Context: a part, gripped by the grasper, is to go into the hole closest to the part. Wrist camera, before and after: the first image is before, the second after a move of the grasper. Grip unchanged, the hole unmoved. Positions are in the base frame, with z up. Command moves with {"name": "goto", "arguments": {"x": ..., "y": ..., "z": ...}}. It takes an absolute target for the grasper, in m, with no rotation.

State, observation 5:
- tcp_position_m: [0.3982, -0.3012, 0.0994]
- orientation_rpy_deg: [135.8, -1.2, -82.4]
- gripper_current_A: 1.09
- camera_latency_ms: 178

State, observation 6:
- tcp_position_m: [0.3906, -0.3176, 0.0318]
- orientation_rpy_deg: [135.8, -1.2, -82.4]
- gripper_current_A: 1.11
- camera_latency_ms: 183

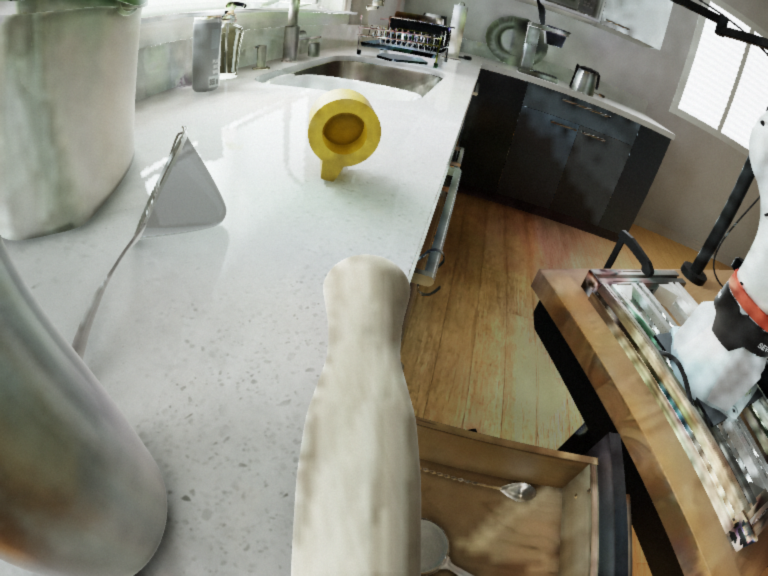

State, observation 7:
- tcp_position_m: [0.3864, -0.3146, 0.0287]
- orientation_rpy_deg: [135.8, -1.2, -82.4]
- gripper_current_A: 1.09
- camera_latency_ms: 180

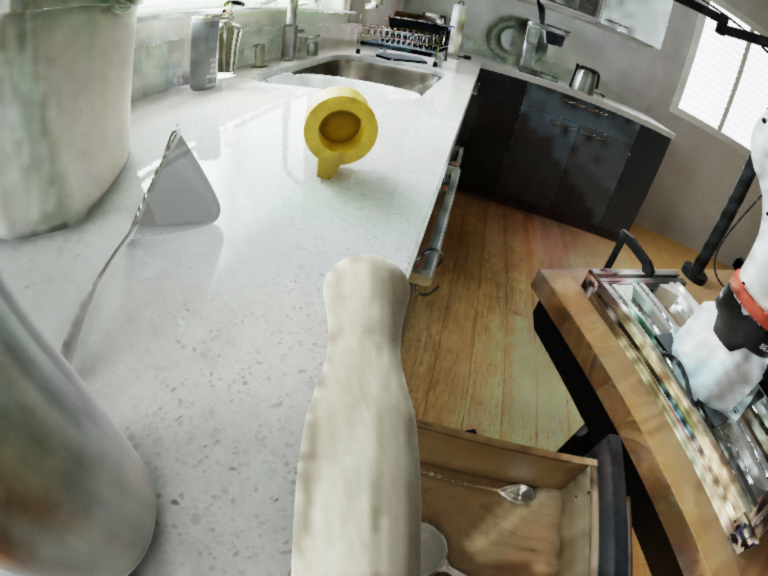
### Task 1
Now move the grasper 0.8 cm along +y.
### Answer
{"name": "goto", "arguments": {"x": 0.3864, "y": -0.3066, "z": 0.0287}}
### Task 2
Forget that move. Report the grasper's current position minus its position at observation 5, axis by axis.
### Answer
[-0.0118, -0.0134, -0.0707]
